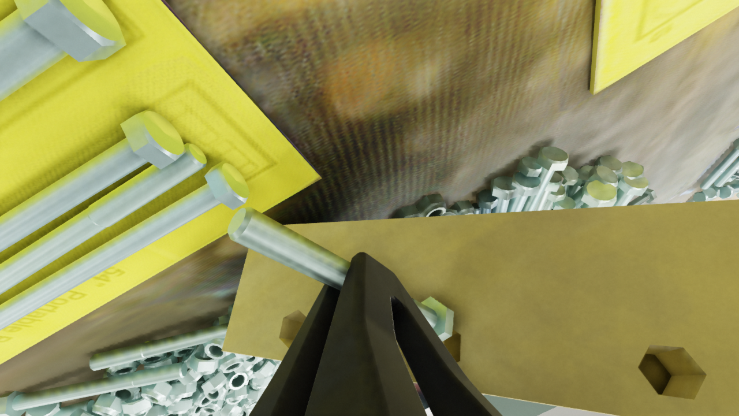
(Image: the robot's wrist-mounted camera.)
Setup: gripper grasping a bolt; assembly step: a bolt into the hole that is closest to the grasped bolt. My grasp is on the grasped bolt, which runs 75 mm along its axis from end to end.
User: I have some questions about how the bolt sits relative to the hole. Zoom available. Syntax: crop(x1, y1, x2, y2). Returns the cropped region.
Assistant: crop(330, 236, 510, 416)
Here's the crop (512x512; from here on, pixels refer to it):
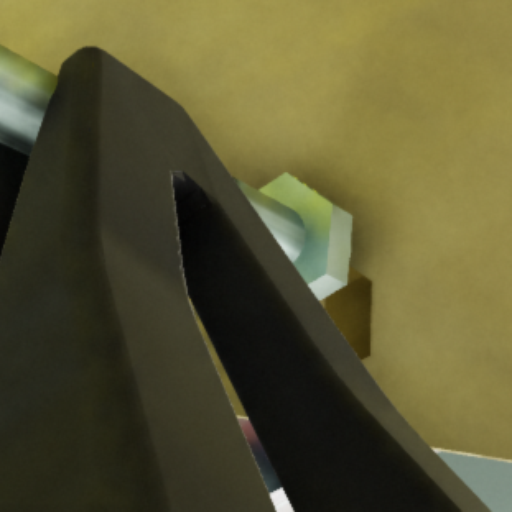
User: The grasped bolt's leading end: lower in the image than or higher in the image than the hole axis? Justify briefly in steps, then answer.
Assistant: Leading end at [303, 250], hole at [311, 311]
Gap along the axis ≈ 2.6 mm
Pushed straight in, it lands at [310, 253]
Its miss has a component of 54.0 px toward the top of the picture
Scale that way ≈ 8.9 px/mm
Offset = 54.0 / 8.9 = 6.1 mm
Answer: higher
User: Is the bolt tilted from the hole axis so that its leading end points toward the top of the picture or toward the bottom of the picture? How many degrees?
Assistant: down, 3 degrees
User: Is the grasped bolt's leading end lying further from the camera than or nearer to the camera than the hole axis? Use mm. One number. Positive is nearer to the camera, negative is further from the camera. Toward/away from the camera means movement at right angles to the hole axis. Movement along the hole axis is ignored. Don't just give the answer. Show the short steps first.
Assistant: Leading end at [303, 250], hole at [311, 311]
Gap along the axis ≈ 2.6 mm
Pushed straight in, it lands at [310, 253]
Its miss has a component of 17.6 px further from the camera
Scale that way ≈ 8.63 px/mm
Offset = 17.6 / 8.63 = 2.0 mm
Answer: -2.0
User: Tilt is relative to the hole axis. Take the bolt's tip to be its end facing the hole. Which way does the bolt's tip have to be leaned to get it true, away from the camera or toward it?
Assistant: Away
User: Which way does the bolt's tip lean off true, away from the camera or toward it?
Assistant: Toward
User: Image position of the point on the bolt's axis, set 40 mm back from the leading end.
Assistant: [70, 130]
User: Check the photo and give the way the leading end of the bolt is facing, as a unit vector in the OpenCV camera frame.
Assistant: [0.65, 0.47, 0.60]
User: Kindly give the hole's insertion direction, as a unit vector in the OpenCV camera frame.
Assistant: [0.43, 0.40, 0.81]
